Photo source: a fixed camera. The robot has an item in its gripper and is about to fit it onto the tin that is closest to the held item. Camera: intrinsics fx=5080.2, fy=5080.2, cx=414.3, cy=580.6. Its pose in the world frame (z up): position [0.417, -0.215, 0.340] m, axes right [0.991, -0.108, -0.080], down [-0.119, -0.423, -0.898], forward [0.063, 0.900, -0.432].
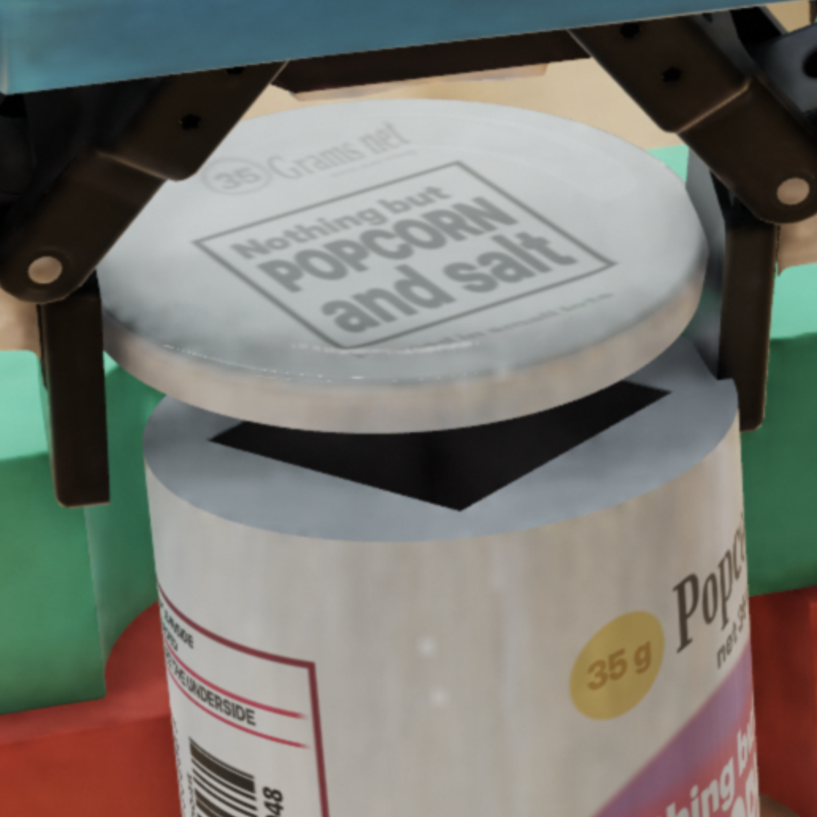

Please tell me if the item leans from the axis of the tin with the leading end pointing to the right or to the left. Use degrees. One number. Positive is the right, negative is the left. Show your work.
Leading end at [392, 284]
10 mm back along its center line: [389, 212]
If it were straight, that would be at [385, 210]
The difference has a component of 3.6 px to the right
At about 8.03 px/mm, that's 3.6 / 8.03 = 0.4 mm
Its rear end leans asin(0.4 / 10) = 2° that way, so its leading end points to the left
So: -2
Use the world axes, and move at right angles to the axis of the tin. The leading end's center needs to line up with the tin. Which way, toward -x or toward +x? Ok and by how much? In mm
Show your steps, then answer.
Move to the right ≈ 4.4 mm, along [1.00, -0.07, 0.00]
Move away from the viewer ≈ -12.1 mm, along [0.07, 1.00, 0.00]
x: 4.4 × 1.0 + -12.1 × 0.07 = 3.6 mm
So: 3.6 mm +x
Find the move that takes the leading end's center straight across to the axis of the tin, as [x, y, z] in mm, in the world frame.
[3.5, -12.4, 0.0]
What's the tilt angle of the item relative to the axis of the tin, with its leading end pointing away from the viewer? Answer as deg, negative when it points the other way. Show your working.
If it were straight, the item would be seen about 68° from end-on
It's seen about 63° from end-on
Its rear end leans 68 - 63 = 5° toward the viewer, so its leading end points away from the viewer
So: 5
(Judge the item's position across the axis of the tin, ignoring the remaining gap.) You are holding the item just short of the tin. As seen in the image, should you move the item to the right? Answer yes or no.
Yes
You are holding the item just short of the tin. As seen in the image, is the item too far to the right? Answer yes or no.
No
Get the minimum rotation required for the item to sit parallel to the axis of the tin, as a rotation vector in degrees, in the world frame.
[-5, -2, 0]
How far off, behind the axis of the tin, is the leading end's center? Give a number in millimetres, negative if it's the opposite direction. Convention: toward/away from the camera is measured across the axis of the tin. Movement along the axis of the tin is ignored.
12.1
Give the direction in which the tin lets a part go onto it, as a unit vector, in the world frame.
[0.00, 0.00, -1.00]
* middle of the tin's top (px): [439, 413]
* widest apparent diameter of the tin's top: 595 px
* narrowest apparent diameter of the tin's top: 239 px
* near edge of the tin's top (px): [451, 541]
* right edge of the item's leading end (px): [703, 269]
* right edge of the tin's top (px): [738, 387]
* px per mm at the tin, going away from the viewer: 3.2
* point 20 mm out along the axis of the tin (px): [426, 265]
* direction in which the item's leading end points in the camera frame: [0.03, 0.86, 0.51]
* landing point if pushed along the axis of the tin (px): [400, 378]
